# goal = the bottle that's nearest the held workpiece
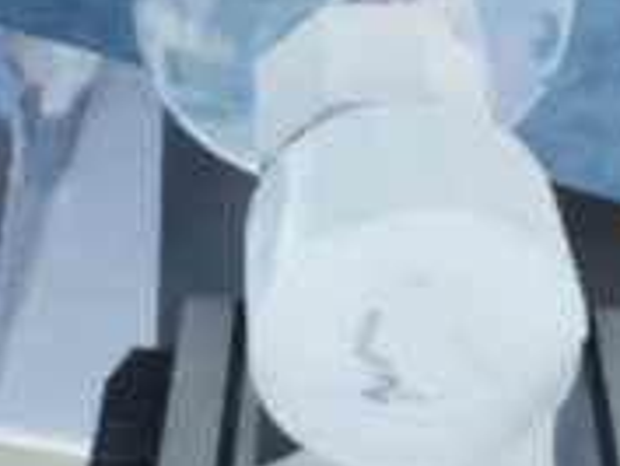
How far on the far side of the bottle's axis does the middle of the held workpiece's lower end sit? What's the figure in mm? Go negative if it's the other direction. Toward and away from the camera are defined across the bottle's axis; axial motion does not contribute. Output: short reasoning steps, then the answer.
Leading end at (400, 229), bottle at (381, 196)
Gap along the axis ≈ 5.0 mm
Pushed straight on, it lands at (396, 198)
Its miss has a component of 3.7 px further from the camera
Scale that way ≈ 6.89 px/mm
Offset = 3.7 / 6.89 = 0.5 mm
=> 0.5

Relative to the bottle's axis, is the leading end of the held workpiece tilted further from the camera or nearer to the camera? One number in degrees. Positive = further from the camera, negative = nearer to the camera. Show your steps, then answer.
Leading end at (400, 229)
20 mm back along its center line: (418, 348)
If it were straight, that would be at (418, 367)
The difference has a component of 17.4 px nearer to the camera
At about 6.93 px/mm, that's 17.4 / 6.93 = 2.5 mm
Its tail end leans asin(2.5 / 20) = 7° that way, so its leading end points further from the camera
=> 7
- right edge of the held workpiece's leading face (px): (553, 209)
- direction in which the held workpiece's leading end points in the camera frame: [-0.08, -0.62, 0.78]
